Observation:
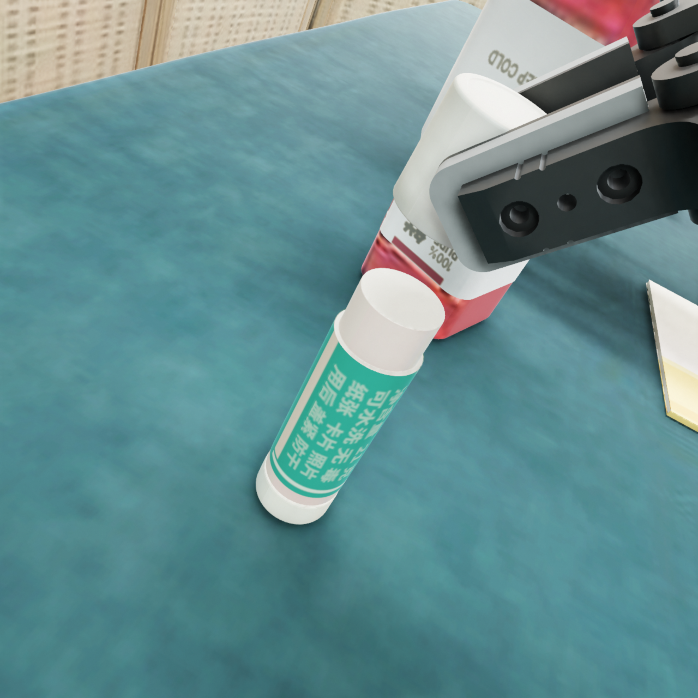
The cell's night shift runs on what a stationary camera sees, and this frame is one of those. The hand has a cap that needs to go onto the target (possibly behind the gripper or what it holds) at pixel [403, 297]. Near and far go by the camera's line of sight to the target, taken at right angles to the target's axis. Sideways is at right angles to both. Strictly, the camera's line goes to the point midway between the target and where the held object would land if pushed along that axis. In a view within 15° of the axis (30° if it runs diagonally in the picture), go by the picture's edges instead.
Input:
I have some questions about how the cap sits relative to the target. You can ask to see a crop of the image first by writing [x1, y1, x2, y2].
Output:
[220, 40, 590, 410]
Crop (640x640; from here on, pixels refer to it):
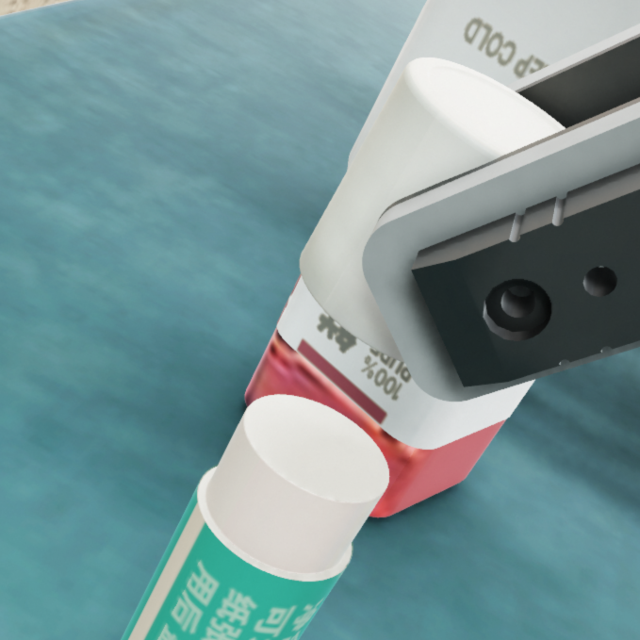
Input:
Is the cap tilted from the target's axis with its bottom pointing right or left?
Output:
Left
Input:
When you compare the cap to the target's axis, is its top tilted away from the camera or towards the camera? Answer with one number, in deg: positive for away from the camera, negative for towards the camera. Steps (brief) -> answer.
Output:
If it were straight, the cap would be seen about 66° from end-on
It's seen about 65° from end-on
Its top leans 66 - 65 = 1° towards the camera, so its bottom points away from the camera
Final answer: -1
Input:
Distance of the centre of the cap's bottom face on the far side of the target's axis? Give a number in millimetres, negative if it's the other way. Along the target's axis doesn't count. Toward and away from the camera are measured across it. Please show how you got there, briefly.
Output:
Bottom at [387, 304], target at [318, 445]
Gap along the axis ≈ 21.4 mm
Pushed straight on, it lands at [315, 432]
Its miss has a component of 10.3 px away from the camera
Scale that way ≈ 3.83 px/mm
Offset = 10.3 / 3.83 = 2.7 mm
Final answer: 2.7
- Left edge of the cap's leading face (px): [302, 251]
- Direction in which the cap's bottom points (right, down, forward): [-0.41, 0.65, 0.63]
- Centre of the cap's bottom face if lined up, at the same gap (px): [391, 316]
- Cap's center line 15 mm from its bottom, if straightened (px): [446, 198]
